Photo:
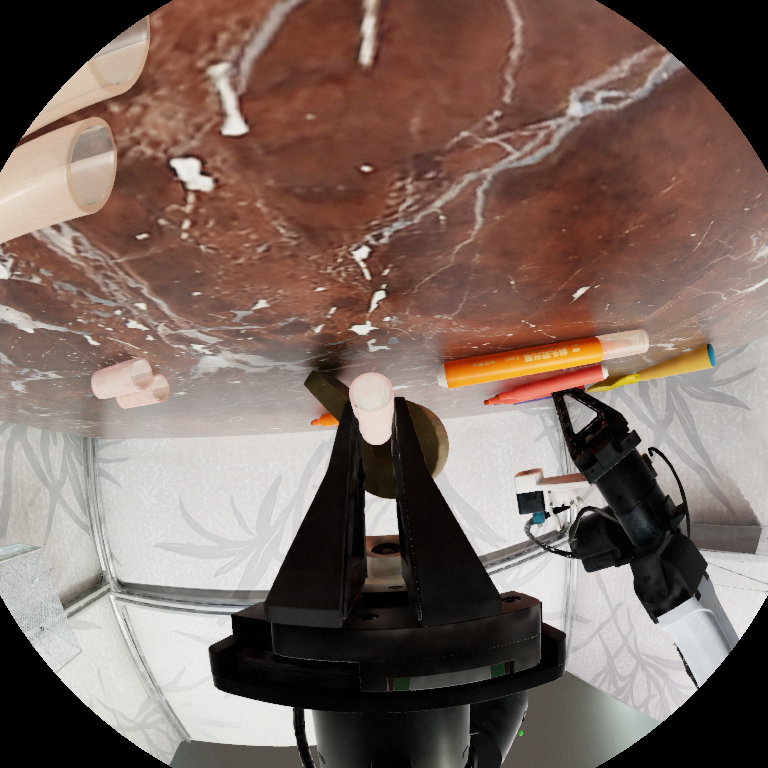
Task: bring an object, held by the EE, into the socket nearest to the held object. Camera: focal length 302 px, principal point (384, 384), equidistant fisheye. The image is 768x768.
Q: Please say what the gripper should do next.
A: Swing the object's tail end 18° down in the image and 21° farther from the camera, pivoting on its leading end. Move the object 8.8 mm down in the image and 1.5 mm closer to the camera. Then push it straight in.
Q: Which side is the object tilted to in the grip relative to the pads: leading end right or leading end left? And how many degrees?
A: 0°
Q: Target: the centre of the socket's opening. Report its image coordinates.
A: (388, 448)
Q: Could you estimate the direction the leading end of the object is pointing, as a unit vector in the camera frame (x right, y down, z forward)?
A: [0.03, 0.47, 0.88]
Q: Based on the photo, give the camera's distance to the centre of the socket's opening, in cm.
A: 13.7 cm
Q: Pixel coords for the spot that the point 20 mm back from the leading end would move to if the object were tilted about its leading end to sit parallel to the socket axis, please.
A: (355, 428)
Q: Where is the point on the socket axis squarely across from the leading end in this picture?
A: (380, 449)
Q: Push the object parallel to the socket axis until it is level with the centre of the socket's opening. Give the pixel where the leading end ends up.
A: (384, 429)
